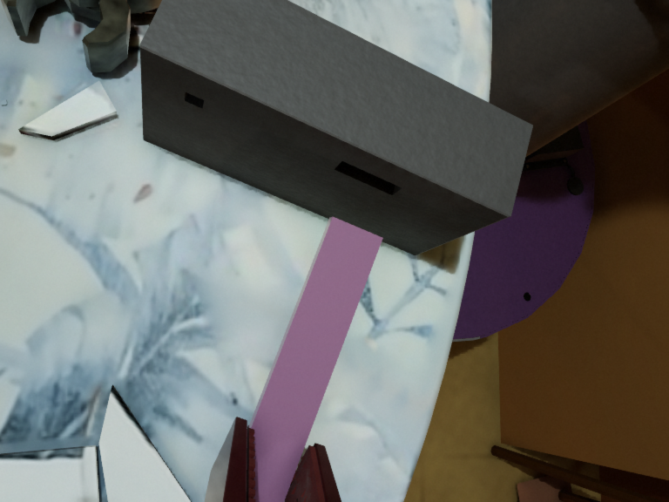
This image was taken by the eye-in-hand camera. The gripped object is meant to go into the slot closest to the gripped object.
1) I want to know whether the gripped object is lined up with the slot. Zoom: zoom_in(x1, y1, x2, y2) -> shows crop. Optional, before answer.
zoom_in(170, 120, 540, 490)
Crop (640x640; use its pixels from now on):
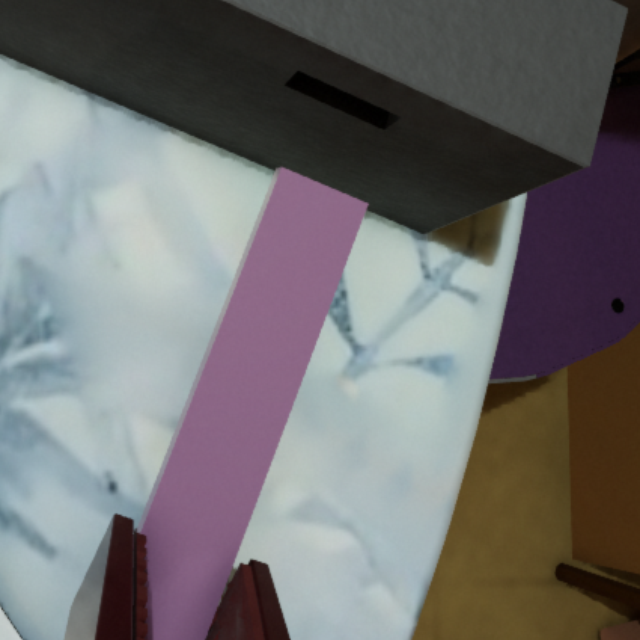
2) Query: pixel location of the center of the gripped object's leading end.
[322, 186]
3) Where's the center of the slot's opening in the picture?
[342, 101]
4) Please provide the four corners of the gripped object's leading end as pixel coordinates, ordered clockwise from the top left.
[276, 168], [281, 166], [368, 203], [361, 204]
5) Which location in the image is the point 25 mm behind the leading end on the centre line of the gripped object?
[278, 300]
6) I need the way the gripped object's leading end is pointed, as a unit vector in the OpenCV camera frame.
[0.36, -0.93, 0.10]
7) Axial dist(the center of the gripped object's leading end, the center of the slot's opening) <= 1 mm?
No
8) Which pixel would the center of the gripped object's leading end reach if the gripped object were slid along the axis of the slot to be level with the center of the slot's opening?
[347, 109]
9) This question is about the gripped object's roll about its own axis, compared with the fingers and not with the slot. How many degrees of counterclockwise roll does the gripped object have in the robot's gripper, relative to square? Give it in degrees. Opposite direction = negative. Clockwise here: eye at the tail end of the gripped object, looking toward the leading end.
1
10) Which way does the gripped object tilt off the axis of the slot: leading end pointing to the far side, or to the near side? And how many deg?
11° to the near side
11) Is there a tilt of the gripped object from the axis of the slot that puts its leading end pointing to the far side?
No
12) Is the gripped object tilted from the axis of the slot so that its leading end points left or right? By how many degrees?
3° right
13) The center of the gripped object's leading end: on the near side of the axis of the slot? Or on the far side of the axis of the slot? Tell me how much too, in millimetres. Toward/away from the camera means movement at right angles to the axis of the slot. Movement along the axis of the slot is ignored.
3 mm to the far side
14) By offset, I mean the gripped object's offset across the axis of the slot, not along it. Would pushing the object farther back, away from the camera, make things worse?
Yes
